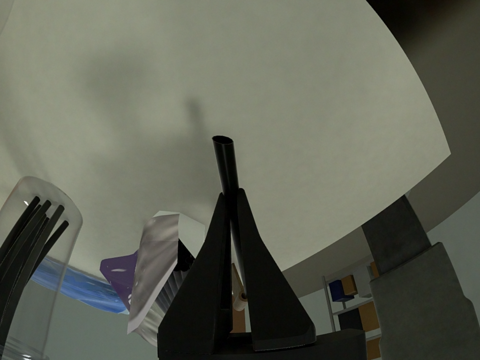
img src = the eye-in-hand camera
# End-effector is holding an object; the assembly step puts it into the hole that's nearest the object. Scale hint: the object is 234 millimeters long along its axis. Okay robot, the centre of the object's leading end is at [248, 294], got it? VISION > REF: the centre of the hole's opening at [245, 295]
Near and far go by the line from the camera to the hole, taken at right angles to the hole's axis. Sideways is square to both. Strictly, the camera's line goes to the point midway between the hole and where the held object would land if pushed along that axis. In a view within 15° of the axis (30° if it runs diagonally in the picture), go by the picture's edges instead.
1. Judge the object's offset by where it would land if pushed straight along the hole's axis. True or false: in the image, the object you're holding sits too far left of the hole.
False
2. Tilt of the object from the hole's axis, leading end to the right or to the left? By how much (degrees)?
right, 10.2°
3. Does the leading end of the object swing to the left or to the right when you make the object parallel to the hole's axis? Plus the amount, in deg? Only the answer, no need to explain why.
left, 10.2°
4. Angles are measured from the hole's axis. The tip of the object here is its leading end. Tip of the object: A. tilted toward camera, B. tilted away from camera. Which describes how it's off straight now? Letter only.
B
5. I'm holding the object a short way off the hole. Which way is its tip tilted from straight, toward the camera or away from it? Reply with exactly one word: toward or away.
away
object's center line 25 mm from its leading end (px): [247, 289]
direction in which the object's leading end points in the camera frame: [0.08, 0.70, 0.71]
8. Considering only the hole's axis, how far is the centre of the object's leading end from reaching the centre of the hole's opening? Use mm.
Unclear from this far: probably 0 to 27 mm. A closer look would settle it.
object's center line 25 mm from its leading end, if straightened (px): [252, 289]
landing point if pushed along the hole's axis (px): [247, 296]
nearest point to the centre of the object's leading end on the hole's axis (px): [246, 293]
